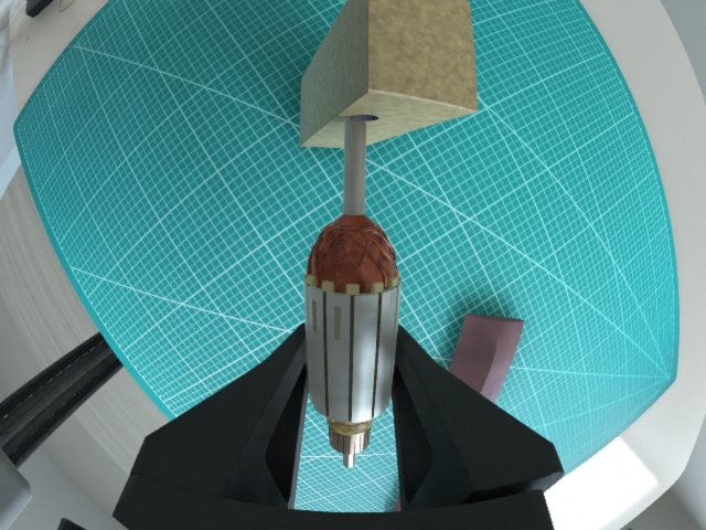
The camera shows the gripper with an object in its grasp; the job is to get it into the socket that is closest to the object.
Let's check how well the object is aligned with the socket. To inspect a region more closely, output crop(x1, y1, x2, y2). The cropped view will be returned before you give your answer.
crop(300, 70, 430, 200)
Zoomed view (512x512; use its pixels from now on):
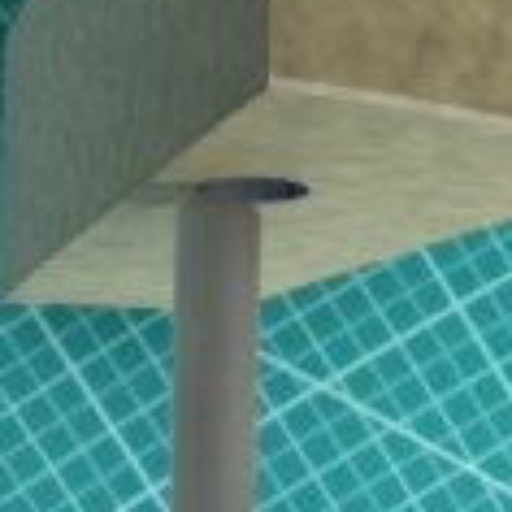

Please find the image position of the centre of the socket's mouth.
(252, 190)

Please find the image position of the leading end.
(218, 202)

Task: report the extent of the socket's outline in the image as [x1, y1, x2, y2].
[194, 176, 309, 202]

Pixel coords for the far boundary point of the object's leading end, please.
(218, 209)

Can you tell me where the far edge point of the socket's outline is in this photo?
(251, 202)

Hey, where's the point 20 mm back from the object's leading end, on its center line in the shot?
(213, 457)

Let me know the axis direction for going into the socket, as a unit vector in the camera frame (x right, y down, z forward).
[0.01, -0.97, -0.23]

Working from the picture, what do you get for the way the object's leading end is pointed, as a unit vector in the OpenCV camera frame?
[0.02, -0.96, -0.28]

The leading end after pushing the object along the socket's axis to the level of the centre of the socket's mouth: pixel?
(218, 183)

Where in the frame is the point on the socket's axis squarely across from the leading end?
(251, 208)

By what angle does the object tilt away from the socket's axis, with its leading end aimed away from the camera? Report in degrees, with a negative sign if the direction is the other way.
-3

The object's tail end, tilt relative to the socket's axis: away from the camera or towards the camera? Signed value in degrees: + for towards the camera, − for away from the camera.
-3

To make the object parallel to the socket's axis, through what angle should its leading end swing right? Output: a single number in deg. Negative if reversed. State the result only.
0

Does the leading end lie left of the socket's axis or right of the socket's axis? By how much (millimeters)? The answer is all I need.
Left, 2.6 mm

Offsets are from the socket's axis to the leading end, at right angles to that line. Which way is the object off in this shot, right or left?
It's off to the left.
